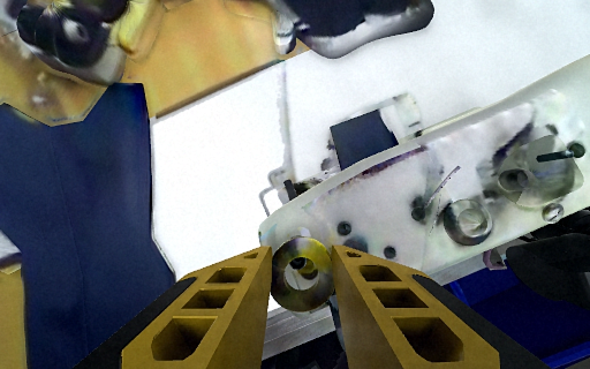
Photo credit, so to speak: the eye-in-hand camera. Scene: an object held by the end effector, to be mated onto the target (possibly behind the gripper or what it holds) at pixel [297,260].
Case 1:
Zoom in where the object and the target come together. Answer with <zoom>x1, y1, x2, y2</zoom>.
<zoom>250, 210, 370, 330</zoom>
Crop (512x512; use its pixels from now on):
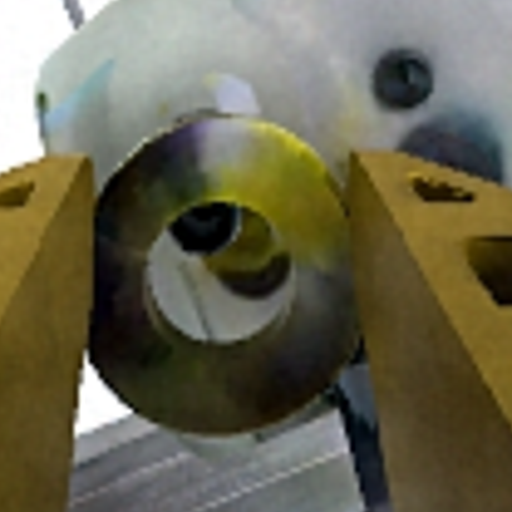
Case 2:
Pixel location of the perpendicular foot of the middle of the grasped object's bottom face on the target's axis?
(199, 241)
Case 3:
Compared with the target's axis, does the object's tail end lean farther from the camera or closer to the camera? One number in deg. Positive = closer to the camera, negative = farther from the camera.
+2
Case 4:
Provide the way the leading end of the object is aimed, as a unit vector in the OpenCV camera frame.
[0.04, 0.11, 0.99]
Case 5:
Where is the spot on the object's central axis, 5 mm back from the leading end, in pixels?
(216, 279)
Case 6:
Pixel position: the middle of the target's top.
(201, 215)
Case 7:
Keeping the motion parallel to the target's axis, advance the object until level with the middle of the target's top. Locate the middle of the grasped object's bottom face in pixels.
(217, 235)
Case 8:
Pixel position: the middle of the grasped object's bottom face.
(216, 263)
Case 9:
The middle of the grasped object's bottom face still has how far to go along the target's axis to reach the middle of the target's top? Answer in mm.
9 mm
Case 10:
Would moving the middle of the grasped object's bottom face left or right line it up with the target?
Left
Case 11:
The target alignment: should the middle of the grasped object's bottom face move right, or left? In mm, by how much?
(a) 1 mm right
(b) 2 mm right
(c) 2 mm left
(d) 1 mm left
c
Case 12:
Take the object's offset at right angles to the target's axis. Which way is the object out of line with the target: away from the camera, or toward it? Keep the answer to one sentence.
It is out of line away from the camera.
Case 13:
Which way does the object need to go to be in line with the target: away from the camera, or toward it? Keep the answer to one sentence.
It needs to go toward the camera.
